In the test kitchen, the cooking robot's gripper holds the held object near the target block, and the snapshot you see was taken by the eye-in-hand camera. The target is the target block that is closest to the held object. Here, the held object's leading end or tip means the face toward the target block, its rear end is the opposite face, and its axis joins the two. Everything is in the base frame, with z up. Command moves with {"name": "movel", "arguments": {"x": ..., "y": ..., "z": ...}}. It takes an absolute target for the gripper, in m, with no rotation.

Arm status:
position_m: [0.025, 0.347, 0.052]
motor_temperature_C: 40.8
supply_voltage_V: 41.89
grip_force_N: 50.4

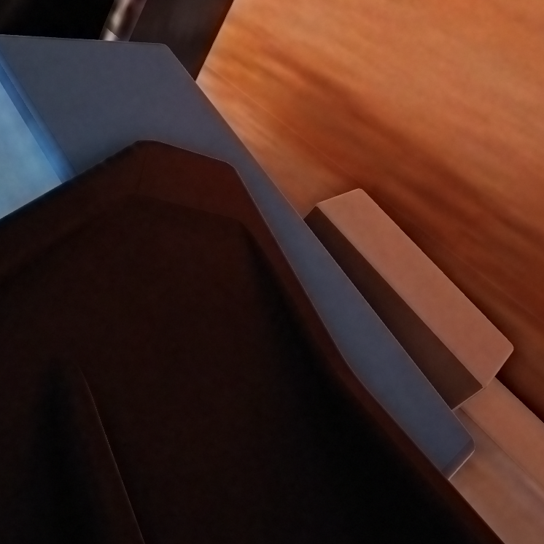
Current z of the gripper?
0.052 m

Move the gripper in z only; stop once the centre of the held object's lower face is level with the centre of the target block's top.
{"name": "movel", "arguments": {"x": 0.025, "y": 0.347, "z": 0.043}}
